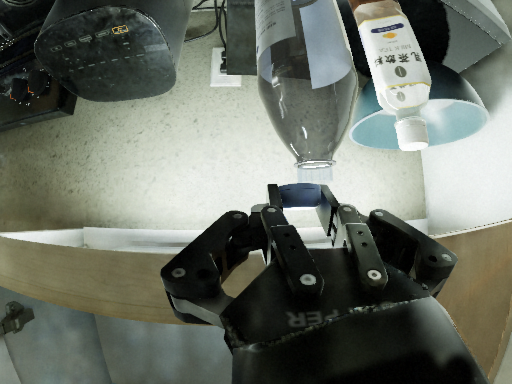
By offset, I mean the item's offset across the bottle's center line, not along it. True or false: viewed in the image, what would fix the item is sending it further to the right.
True
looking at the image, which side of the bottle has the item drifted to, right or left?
left
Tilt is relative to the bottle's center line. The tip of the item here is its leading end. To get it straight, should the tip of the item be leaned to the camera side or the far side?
Lean it 4° to the camera side.
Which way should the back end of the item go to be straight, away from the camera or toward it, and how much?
Away from the camera, 4 degrees.
